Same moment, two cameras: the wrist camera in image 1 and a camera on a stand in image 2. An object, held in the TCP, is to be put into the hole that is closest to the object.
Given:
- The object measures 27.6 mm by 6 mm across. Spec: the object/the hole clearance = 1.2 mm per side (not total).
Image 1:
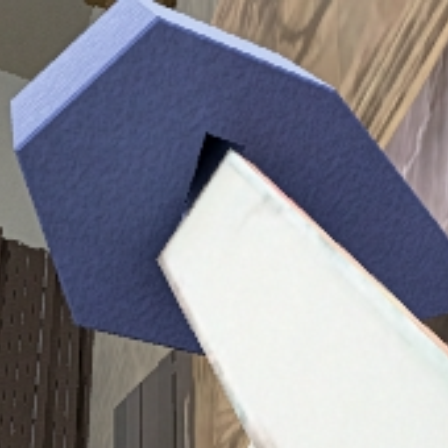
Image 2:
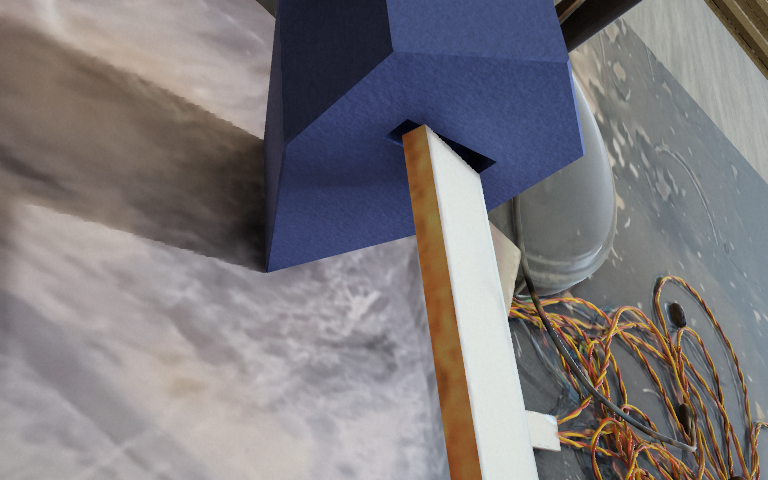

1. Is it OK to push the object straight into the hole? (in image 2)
Not yet. Twist the object 17 degrees counterclockwise, as seen from its tail end. Then push it straight in.
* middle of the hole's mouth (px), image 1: [204, 209]
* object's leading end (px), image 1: [205, 212]
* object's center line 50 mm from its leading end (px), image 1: [263, 289]
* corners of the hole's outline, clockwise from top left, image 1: [205, 132], [245, 146], [203, 280], [165, 270]
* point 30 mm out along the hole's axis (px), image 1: [232, 254]
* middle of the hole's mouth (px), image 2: [442, 150]
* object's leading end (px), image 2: [442, 155]
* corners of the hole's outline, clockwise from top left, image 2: [382, 137], [407, 118], [497, 162], [472, 177]
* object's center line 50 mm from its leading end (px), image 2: [477, 360]
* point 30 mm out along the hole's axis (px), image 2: [460, 263]
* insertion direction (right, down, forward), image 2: [-0.09, -0.87, 0.48]
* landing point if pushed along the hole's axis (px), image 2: [441, 149]
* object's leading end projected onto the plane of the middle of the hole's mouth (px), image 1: [203, 210]
